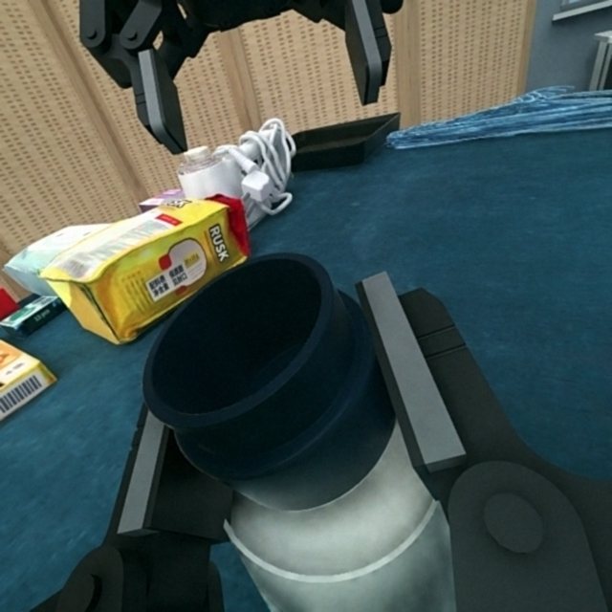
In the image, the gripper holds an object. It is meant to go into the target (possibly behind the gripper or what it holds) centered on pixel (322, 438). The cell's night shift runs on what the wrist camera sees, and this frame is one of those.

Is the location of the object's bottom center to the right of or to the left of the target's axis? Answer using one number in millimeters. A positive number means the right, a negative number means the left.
-1
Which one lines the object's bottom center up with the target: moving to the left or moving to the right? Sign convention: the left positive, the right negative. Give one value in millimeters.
-1
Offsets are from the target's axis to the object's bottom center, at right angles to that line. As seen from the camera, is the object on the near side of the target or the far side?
far
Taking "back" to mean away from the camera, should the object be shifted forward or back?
forward
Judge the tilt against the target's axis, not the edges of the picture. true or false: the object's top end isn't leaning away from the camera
true
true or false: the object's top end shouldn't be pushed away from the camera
false
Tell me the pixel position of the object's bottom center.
(307, 408)
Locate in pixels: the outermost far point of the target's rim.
(297, 365)
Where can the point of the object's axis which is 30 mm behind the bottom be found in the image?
(235, 326)
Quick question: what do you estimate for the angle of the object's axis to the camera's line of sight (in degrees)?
36.9°
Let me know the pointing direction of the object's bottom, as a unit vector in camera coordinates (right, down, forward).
[0.41, 0.66, 0.63]
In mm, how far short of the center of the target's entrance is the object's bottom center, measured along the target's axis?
8 mm
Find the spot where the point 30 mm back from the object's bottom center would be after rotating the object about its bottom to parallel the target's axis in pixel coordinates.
(270, 302)
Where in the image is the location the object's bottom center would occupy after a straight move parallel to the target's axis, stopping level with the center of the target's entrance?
(314, 430)
